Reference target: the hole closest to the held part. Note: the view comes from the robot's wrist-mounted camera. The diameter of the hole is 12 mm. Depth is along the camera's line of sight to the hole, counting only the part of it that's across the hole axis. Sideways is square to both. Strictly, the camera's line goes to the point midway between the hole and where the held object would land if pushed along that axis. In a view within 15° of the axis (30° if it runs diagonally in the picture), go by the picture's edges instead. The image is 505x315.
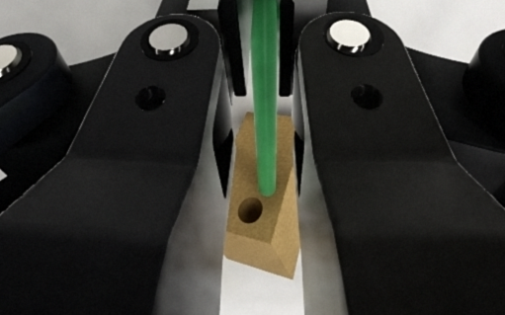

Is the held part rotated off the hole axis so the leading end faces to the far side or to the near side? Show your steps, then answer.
Leading end at (266, 187)
50 mm back along its center line: (266, 126)
If it were straight, that would be at (231, 118)
The difference has a component of 21.4 px to the near side
At about 2.05 px/mm, that's 21.4 / 2.05 = 10.4 mm
Its back end leans asin(10.4 / 50) = 12° that way, so its leading end points to the far side
Answer: far side
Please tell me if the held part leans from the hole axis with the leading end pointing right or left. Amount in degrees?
left, 11°
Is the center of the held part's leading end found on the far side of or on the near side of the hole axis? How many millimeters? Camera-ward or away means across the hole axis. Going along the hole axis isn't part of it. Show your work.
Leading end at (266, 187), hole at (250, 210)
Gap along the axis ≈ 4.6 mm
Pushed straight in, it lands at (269, 192)
Its miss has a component of 3.8 px to the far side
Scale that way ≈ 2.01 px/mm
Offset = 3.8 / 2.01 = 1.9 mm
Answer: far side, 1.9 mm
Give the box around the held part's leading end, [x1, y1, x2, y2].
[258, 178, 275, 196]
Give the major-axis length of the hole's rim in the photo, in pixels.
28 px
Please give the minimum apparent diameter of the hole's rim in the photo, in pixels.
23 px
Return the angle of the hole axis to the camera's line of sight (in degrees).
31°
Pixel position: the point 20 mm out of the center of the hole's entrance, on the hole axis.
(236, 187)
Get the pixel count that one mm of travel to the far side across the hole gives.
2.0
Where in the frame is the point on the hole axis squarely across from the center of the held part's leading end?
(247, 205)
